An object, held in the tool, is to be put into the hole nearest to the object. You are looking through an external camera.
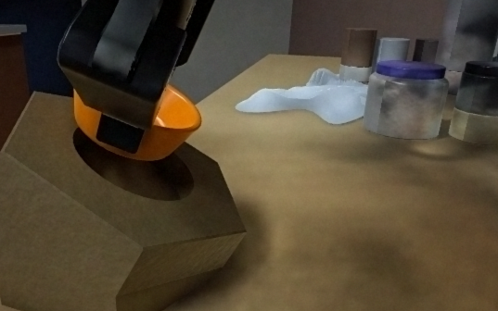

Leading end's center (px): [124, 131]
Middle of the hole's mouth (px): [136, 157]
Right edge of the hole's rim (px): [194, 185]
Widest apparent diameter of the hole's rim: 132 px
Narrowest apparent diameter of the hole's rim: 59 px
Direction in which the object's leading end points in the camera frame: [-0.44, 0.81, 0.38]
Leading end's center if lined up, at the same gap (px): [139, 153]
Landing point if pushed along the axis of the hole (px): [122, 136]

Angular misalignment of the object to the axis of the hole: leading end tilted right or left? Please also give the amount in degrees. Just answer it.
Right, 2°

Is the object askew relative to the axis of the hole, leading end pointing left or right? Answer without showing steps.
Right

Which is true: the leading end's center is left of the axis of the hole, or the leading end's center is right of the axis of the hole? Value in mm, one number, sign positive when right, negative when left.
-13.1

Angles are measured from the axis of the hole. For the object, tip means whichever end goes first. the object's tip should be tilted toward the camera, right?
yes

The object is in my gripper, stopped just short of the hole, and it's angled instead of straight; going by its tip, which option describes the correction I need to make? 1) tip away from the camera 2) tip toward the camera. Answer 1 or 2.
2

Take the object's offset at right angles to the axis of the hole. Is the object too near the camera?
No

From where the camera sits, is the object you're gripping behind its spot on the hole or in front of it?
Behind
